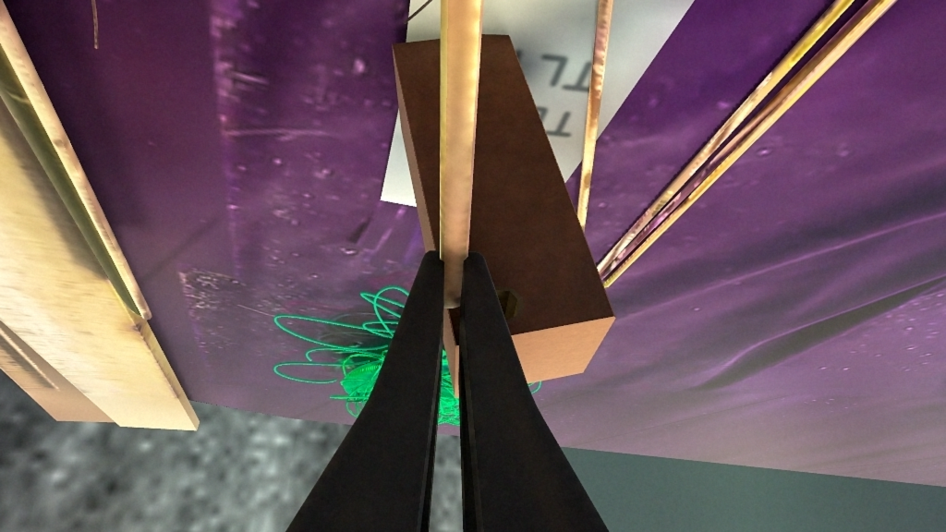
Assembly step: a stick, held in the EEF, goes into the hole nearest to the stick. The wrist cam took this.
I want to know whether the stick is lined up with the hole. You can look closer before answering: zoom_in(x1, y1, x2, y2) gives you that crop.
zoom_in(370, 190, 580, 400)
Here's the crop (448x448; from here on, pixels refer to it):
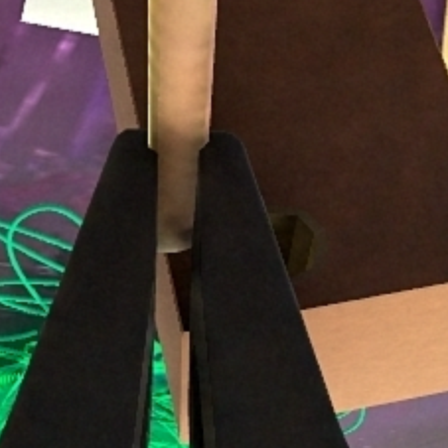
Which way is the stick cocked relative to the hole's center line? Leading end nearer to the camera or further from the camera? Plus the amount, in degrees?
Further, 1°
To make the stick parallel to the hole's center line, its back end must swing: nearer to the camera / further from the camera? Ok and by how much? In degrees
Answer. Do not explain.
Further, 1°
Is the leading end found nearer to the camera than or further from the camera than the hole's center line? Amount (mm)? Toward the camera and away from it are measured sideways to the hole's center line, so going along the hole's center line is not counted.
Nearer, 1.6 mm
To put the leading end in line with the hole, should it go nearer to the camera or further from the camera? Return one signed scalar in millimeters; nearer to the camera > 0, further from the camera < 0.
-1.6
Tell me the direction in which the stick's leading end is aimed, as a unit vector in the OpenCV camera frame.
[-0.05, 0.50, 0.87]
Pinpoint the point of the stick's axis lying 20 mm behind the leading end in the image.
[179, 123]
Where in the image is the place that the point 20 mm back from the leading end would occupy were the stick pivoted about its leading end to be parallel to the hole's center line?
[175, 121]
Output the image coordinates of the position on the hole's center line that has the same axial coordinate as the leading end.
[269, 230]
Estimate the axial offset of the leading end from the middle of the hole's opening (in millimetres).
3.7 mm
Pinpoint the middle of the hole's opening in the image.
[266, 248]
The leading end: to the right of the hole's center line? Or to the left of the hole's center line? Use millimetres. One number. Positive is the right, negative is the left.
-8.5
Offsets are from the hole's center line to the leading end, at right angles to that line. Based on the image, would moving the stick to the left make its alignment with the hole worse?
Yes
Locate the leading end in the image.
[175, 238]
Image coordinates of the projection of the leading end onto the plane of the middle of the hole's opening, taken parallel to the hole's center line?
[175, 256]
